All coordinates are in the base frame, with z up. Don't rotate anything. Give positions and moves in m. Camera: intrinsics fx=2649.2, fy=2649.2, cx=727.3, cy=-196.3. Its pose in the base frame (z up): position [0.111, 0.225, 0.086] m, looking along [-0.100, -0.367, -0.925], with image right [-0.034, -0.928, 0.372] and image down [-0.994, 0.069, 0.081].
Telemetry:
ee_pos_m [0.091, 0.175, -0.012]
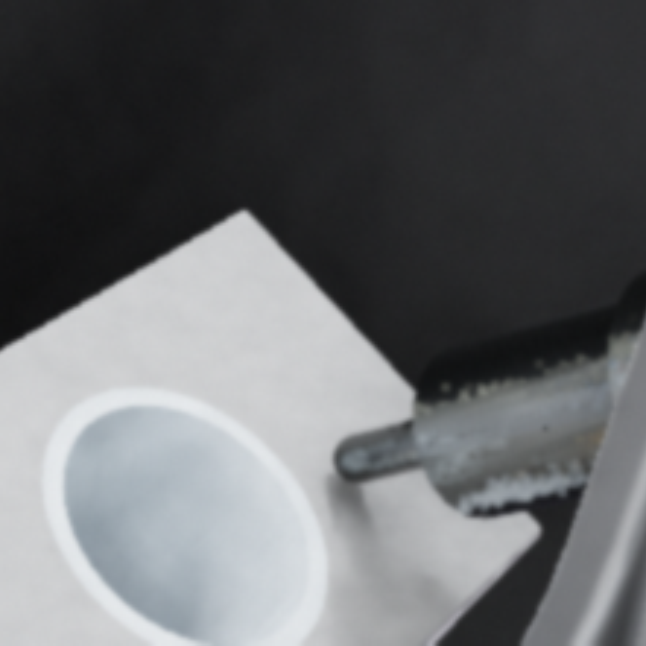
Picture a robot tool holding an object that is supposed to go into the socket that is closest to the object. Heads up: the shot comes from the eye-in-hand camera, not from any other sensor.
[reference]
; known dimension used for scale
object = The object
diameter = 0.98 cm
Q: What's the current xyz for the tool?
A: [0.091, 0.175, -0.012]
